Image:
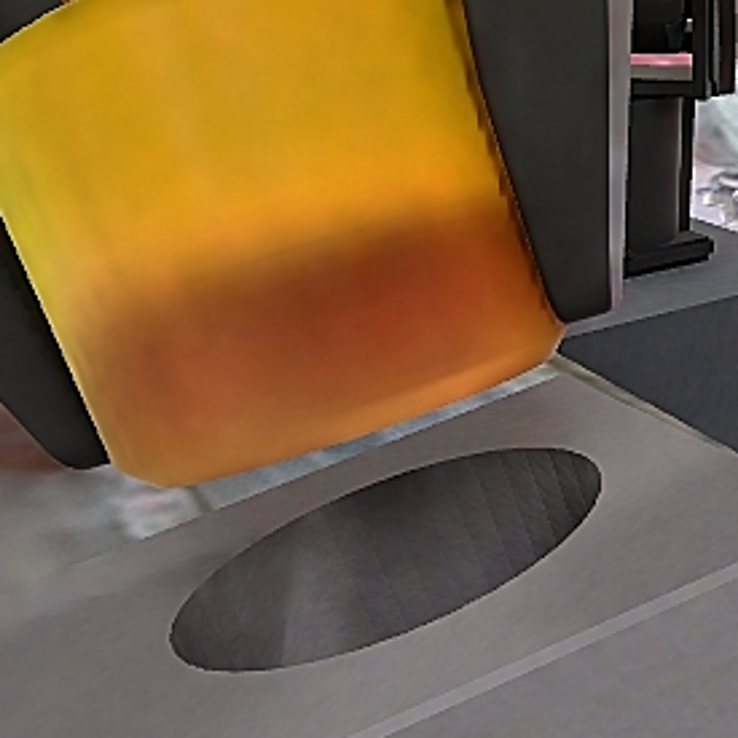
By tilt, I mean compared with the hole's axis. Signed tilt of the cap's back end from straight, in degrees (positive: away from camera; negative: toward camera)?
+7°
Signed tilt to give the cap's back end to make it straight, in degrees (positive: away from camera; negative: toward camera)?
-7°
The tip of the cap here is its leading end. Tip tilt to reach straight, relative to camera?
7° away from the camera.
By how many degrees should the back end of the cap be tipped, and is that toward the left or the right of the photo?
2°, toward the left.
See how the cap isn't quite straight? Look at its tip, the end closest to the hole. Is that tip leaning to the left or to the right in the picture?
Left
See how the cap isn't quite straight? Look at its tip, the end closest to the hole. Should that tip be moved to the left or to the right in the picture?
Right
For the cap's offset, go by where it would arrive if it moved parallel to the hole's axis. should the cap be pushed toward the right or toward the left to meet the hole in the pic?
toward the left
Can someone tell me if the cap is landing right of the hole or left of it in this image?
It's landing right of it.
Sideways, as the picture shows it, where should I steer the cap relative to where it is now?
Further left
